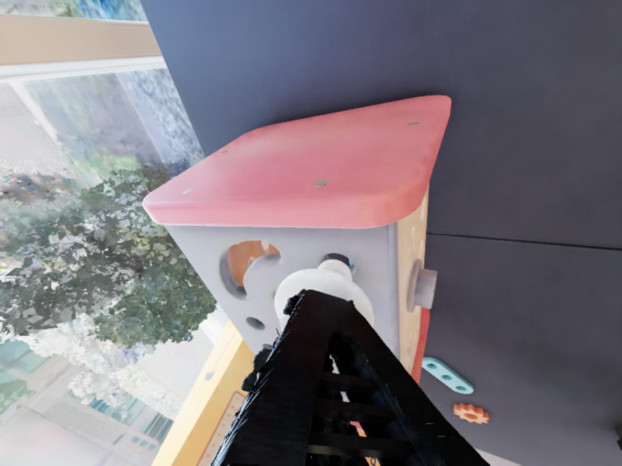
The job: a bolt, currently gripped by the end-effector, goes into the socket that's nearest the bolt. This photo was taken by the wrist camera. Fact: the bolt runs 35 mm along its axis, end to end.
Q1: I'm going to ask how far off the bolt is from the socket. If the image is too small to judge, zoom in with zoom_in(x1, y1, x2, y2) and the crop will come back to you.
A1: zoom_in(290, 230, 390, 330)
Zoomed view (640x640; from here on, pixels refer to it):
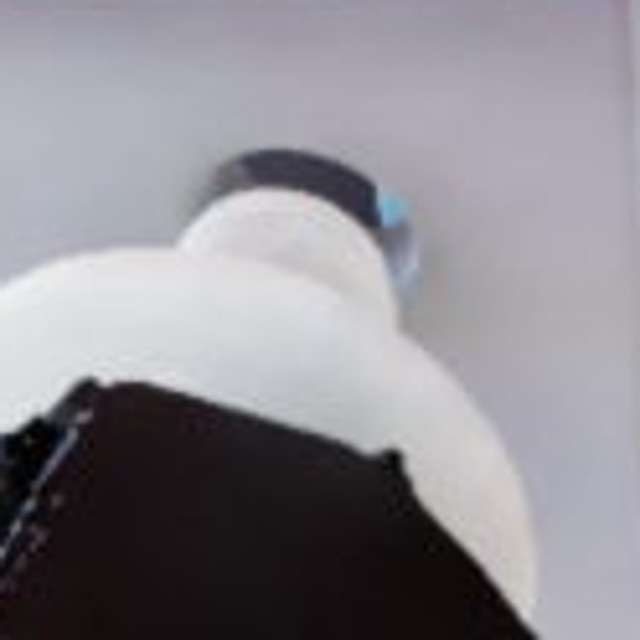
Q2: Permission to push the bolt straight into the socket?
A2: No. Swing the bolt's tail end 14° away from the camera, pivoting on its leading end. Then slide it straight in.
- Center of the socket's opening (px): (302, 238)
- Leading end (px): (289, 266)
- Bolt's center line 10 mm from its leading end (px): (257, 357)
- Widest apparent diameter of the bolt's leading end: 205 px
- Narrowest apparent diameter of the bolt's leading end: 165 px
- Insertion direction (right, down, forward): [0.35, -0.60, 0.72]
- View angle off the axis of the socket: 48°
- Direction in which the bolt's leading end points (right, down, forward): [0.28, -0.41, 0.87]
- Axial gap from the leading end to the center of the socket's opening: 3.0 mm
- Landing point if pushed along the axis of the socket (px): (301, 235)
